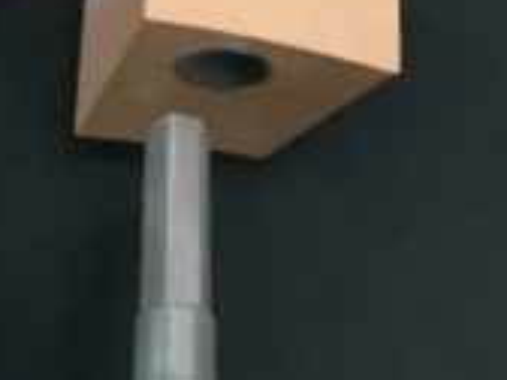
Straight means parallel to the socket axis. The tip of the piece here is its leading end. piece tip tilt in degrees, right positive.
-2
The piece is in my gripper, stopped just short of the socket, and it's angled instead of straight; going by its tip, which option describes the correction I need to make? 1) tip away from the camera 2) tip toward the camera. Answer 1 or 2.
2
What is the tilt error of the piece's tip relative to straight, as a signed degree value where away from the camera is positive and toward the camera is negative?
+17°
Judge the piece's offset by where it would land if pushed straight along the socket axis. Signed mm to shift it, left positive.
-7 mm
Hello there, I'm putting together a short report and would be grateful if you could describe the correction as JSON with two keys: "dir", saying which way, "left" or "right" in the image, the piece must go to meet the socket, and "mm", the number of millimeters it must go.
{"dir": "right", "mm": 7}
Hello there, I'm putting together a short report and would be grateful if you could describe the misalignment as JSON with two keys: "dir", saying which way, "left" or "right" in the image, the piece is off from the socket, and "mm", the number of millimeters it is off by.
{"dir": "left", "mm": 7}
